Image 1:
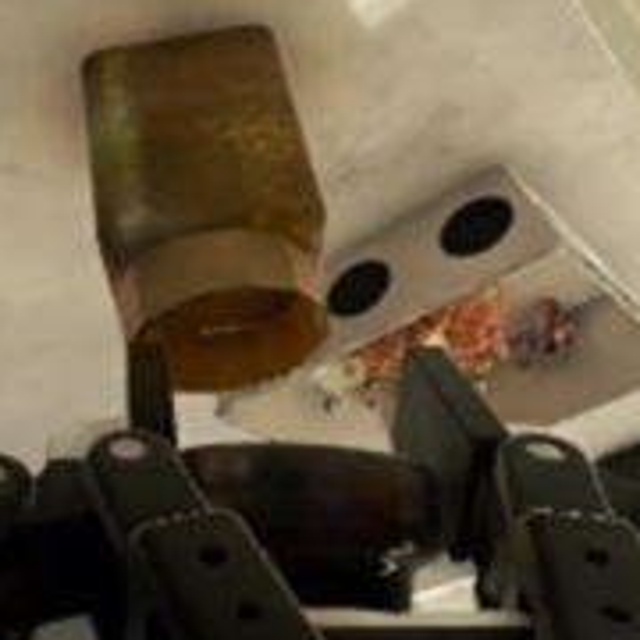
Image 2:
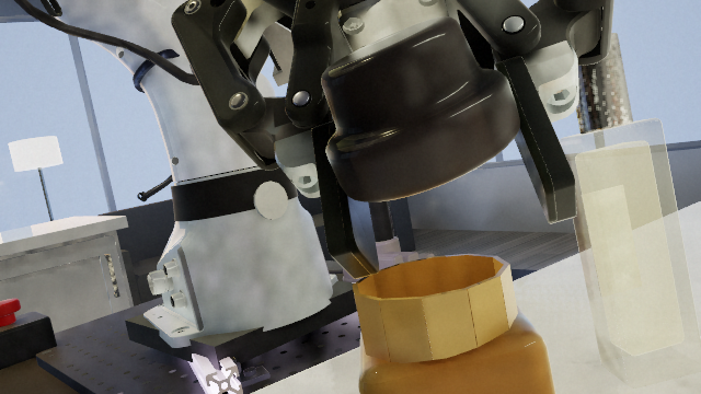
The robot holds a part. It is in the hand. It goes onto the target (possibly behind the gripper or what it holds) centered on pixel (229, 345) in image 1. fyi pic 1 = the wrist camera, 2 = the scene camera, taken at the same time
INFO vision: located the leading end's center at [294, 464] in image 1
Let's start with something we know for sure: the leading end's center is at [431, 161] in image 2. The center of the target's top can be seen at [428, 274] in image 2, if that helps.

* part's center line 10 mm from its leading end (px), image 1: [294, 526]
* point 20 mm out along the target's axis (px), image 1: [250, 442]
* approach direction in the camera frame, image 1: [-0.14, -0.81, 0.57]
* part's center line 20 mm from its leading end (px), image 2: [401, 87]
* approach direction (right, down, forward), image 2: [0.19, 0.98, 0.09]
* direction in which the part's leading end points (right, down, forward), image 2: [0.41, 0.86, 0.30]
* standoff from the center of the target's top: 27.1 mm
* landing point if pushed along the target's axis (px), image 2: [450, 266]
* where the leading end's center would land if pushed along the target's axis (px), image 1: [261, 327]
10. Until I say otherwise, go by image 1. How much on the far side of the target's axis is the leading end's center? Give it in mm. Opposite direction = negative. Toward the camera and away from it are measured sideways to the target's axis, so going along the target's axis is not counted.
-3.6
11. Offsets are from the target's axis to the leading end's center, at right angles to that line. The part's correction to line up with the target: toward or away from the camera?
Away
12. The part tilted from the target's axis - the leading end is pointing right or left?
right
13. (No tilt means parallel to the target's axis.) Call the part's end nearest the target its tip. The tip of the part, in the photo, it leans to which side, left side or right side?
right
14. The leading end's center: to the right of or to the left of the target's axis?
right
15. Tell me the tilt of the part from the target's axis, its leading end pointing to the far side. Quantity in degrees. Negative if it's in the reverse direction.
-12
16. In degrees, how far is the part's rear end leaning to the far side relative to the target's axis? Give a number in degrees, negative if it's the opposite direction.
12
